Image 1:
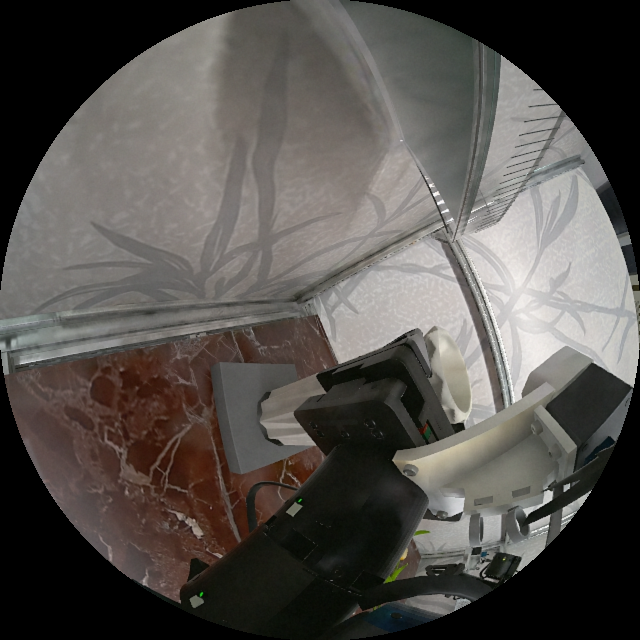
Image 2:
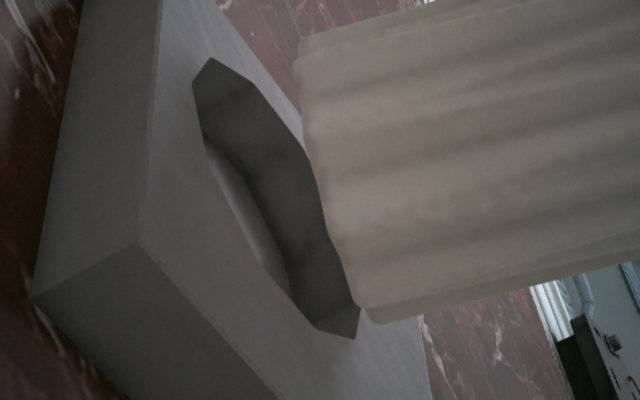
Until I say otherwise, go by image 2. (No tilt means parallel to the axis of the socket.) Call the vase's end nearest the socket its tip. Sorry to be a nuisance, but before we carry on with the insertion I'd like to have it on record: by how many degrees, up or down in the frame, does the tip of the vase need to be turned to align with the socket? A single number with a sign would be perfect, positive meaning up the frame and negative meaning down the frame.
-13°

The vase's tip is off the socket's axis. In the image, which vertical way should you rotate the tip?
Down

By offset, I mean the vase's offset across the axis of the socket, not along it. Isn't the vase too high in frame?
No

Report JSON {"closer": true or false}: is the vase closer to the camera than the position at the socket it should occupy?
{"closer": false}

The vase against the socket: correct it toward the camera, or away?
toward the camera

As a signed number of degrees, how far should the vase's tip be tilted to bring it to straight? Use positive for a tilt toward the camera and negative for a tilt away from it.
-8°

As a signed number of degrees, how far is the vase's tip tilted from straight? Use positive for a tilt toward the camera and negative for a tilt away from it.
+8°

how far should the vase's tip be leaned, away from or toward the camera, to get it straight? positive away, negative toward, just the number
+8°
